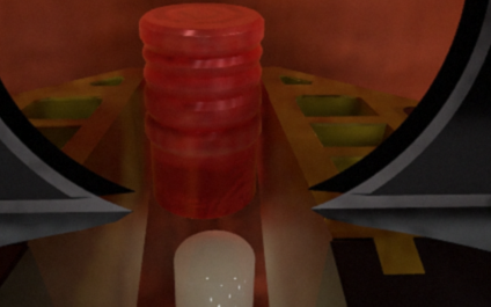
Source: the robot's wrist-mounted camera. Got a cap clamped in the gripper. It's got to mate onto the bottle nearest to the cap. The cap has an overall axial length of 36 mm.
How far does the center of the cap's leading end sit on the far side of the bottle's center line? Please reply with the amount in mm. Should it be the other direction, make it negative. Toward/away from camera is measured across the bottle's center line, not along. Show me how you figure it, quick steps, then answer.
Lower end at (205, 189), bottle at (214, 257)
Gap along the axis ≈ 21.0 mm
Pushed straight on, it lands at (205, 267)
Its miss has a component of 9.7 px towards the camera
Scale that way ≈ 3.36 px/mm
Offset = 9.7 / 3.36 = 2.9 mm
Answer: -2.9
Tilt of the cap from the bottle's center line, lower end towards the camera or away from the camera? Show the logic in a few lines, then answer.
If it were straight, the cap would be seen about 53° from end-on
It's seen about 57° from end-on
Its top leans 57 - 53 = 4° away from the camera, so its lower end points towards the camera
Answer: Towards
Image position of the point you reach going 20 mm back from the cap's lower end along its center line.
(203, 99)
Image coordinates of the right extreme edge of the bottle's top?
(255, 256)
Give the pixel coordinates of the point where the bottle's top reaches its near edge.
(215, 290)
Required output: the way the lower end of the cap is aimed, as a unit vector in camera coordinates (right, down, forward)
[-0.01, 0.94, 0.34]
